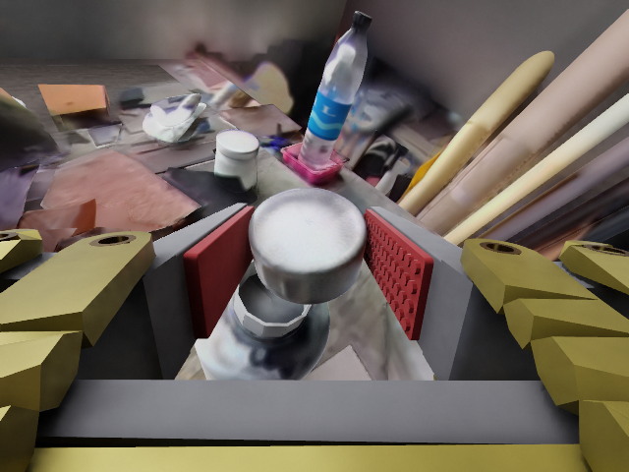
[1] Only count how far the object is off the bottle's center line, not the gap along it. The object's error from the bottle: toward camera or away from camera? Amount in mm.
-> Away from camera, 5 mm.
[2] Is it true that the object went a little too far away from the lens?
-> Yes
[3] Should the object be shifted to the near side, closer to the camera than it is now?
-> Yes
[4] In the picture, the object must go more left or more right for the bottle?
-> More left
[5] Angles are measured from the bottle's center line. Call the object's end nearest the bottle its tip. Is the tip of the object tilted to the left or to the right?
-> The tip is tilted to the right.
